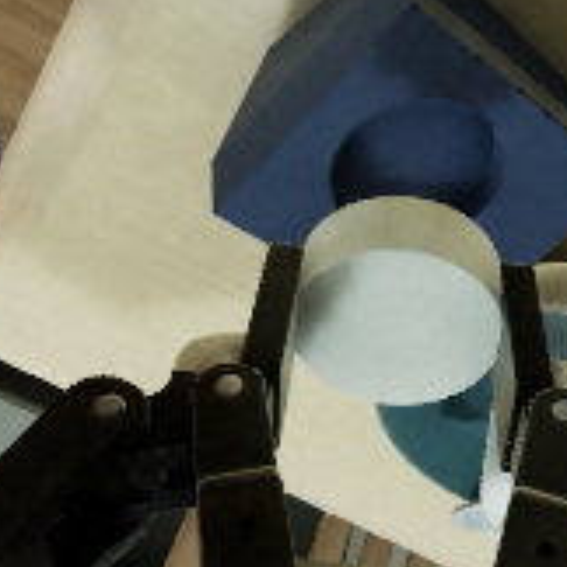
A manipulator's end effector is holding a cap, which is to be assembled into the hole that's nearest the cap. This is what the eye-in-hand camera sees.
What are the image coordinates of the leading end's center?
x=399, y=276
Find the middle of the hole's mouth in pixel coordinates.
x=418, y=174
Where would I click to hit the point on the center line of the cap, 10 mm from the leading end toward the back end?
x=397, y=309
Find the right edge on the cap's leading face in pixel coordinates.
x=499, y=259
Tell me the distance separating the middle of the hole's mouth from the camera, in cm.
22.1 cm
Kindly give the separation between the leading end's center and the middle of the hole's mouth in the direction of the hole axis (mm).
35.7 mm
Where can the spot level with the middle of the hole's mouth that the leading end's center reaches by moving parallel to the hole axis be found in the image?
x=372, y=180
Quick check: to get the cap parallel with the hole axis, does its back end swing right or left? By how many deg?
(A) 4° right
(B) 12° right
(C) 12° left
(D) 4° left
B
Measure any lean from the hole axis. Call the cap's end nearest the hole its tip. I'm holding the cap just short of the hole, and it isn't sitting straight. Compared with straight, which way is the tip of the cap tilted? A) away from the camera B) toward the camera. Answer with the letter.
A
